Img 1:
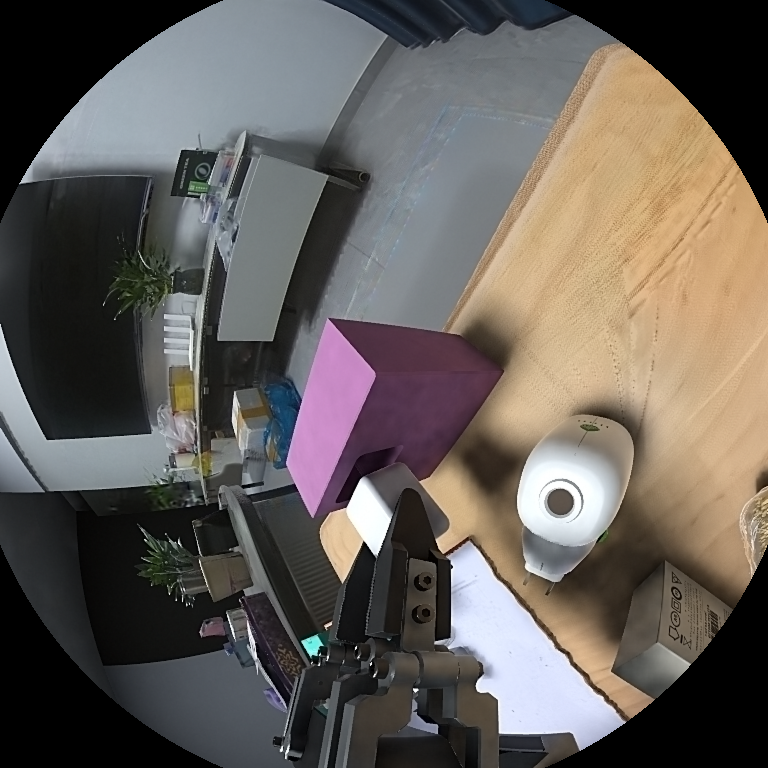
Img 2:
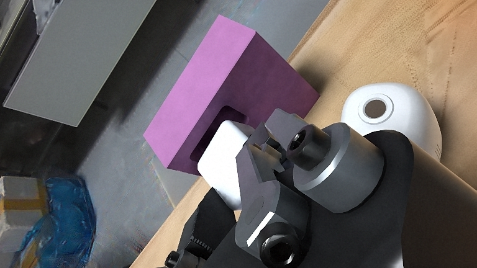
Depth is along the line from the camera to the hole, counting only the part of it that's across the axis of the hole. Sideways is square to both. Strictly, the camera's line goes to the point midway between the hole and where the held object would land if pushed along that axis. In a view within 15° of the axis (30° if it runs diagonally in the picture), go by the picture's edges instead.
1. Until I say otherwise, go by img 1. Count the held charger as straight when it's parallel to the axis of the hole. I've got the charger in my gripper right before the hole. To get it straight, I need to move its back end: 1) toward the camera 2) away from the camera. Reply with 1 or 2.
1

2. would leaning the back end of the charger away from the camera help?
no

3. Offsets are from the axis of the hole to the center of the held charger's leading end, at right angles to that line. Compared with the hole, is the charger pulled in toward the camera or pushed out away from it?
Pushed out

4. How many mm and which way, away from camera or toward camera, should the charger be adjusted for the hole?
1.8 mm toward the camera.

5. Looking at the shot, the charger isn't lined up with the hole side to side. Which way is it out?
Left

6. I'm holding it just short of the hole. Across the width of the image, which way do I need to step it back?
To the right.
